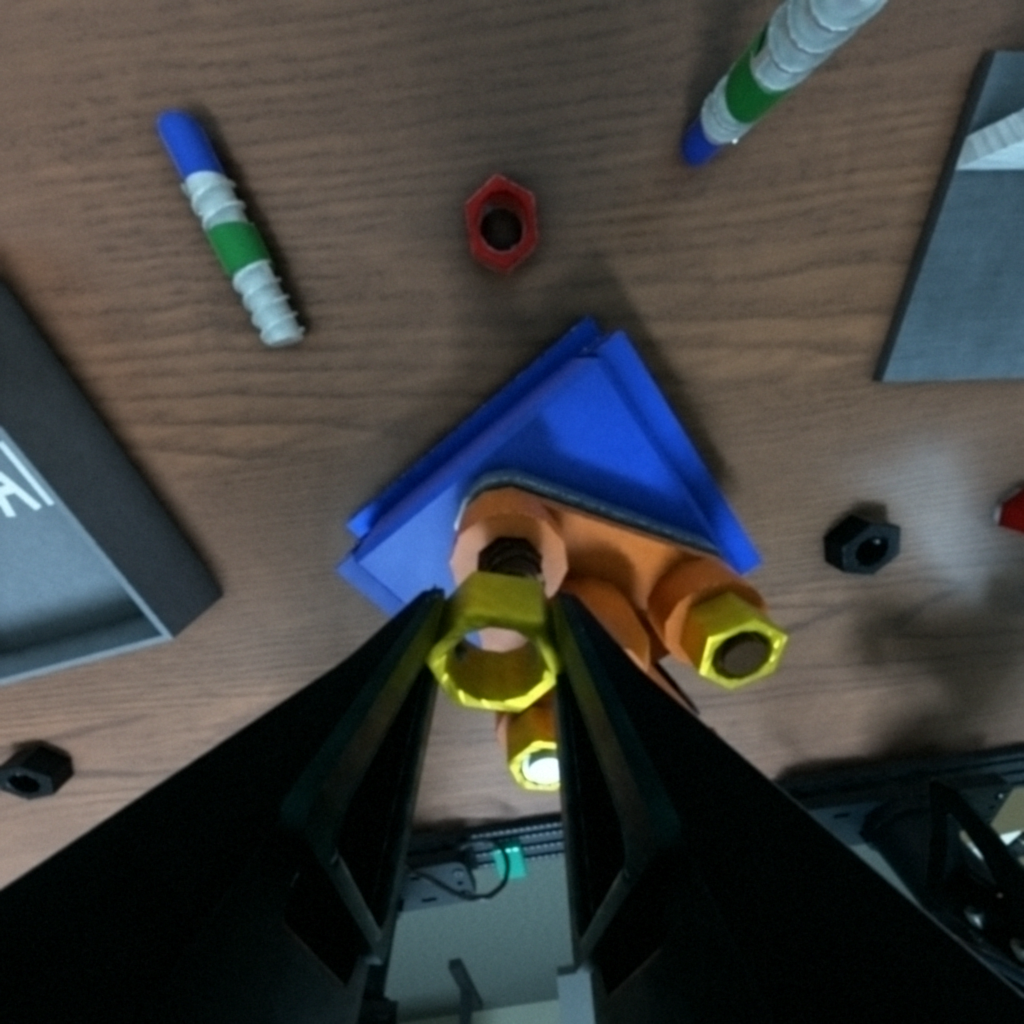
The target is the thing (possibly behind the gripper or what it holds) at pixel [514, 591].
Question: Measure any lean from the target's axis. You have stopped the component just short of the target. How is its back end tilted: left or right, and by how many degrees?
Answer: Left, 4°
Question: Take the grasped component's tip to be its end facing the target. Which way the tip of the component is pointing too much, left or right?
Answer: It points too much to the right.
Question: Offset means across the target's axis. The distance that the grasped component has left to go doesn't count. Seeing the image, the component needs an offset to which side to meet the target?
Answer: The right
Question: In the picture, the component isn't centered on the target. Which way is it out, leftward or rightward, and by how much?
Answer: Leftward, 5.4 mm
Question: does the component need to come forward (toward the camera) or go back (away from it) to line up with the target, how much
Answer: back, 2.8 mm
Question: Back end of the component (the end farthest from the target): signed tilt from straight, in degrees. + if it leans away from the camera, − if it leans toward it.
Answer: 3°
